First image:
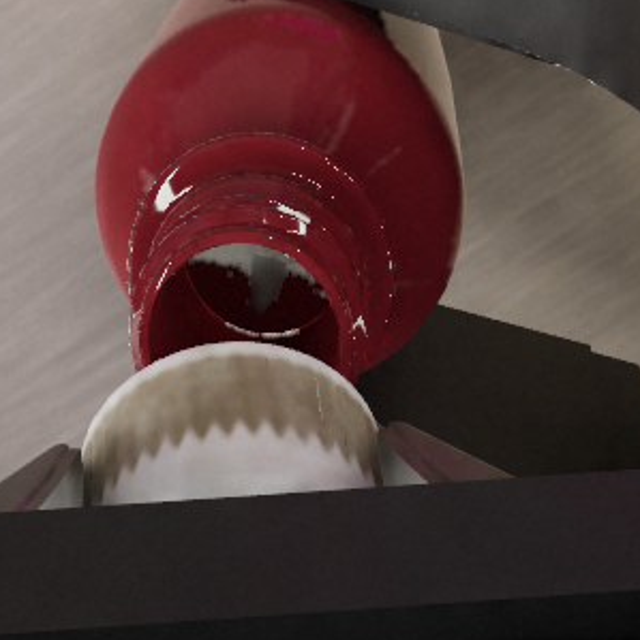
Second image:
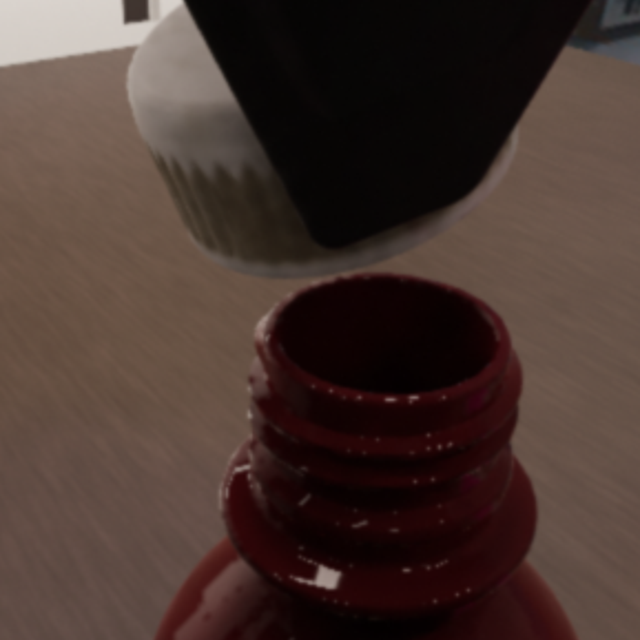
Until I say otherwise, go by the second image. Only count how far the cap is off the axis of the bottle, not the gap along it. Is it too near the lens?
Yes
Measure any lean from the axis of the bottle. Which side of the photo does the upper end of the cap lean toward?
The left.
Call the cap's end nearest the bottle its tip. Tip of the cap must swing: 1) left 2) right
1
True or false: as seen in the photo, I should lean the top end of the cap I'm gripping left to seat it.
False
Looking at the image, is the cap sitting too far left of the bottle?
Yes
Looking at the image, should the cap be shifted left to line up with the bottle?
No
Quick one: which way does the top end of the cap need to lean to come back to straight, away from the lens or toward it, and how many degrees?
Away from the lens, 13°
